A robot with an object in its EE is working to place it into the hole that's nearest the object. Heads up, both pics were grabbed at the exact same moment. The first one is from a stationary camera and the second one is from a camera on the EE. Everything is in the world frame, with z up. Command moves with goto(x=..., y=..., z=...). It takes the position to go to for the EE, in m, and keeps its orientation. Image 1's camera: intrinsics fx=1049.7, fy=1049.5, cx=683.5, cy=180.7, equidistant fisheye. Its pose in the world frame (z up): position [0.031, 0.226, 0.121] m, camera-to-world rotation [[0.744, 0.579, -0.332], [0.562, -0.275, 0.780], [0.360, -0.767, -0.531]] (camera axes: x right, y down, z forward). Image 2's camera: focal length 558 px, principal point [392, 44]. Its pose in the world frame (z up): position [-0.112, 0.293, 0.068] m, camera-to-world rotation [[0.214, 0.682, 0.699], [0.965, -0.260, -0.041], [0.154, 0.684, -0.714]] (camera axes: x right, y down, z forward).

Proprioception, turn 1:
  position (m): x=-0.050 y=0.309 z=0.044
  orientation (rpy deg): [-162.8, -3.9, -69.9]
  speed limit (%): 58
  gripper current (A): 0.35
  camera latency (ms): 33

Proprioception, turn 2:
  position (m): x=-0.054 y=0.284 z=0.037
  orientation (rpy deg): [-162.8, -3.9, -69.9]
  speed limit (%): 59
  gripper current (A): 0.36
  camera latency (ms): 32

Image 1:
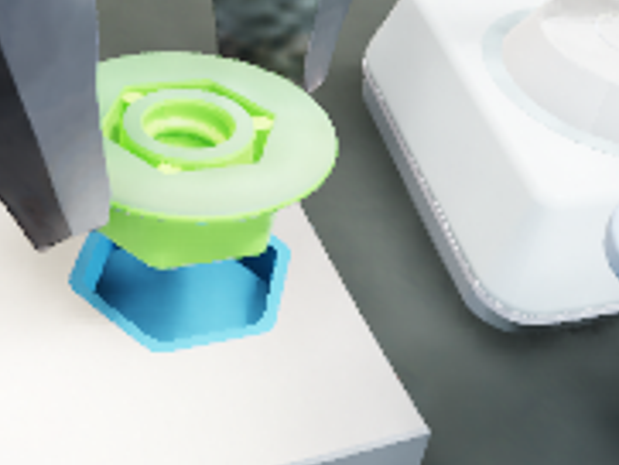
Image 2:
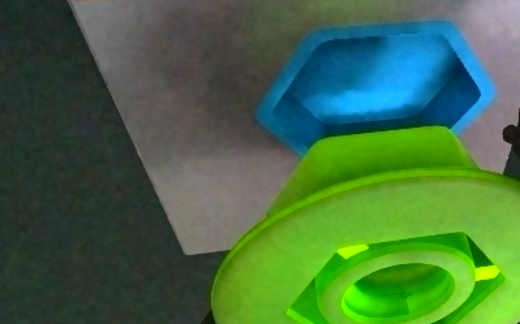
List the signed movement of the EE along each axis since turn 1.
x=-0.004 y=-0.025 z=-0.007

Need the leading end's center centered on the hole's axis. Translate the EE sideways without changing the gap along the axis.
goto(x=-0.056, y=0.286, z=0.037)
